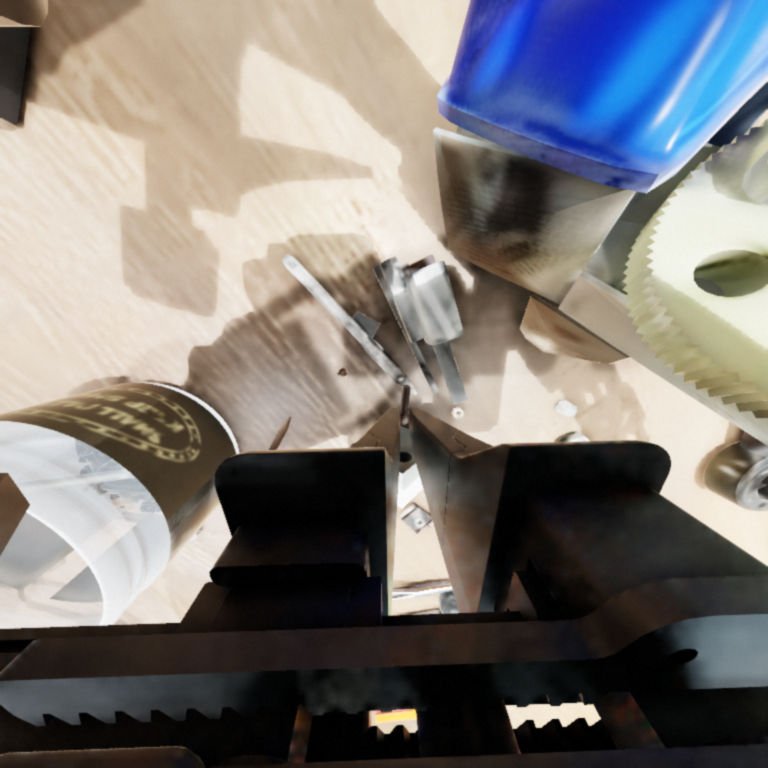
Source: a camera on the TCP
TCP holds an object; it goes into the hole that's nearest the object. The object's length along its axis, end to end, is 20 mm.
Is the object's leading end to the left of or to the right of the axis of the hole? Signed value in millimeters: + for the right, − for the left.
-0.2

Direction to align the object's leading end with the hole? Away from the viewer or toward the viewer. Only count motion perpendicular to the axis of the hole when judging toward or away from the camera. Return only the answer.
Toward

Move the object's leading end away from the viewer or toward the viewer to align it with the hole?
Toward

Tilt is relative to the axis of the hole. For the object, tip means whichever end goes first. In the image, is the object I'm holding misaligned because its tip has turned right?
No

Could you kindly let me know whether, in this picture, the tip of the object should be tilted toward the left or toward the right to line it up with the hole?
The tip should be tilted toward the right.

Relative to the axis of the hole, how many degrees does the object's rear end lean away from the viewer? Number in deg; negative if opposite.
-13.9

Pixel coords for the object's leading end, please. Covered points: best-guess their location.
(402, 420)

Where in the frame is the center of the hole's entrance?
(403, 456)

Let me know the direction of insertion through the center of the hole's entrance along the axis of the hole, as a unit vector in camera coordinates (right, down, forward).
[0.02, 0.96, 0.28]

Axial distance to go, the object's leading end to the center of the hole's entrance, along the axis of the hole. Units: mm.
19.6 mm

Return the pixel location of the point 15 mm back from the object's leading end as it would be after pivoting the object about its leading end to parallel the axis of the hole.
(403, 392)

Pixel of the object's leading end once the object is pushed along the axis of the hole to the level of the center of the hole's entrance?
(402, 454)
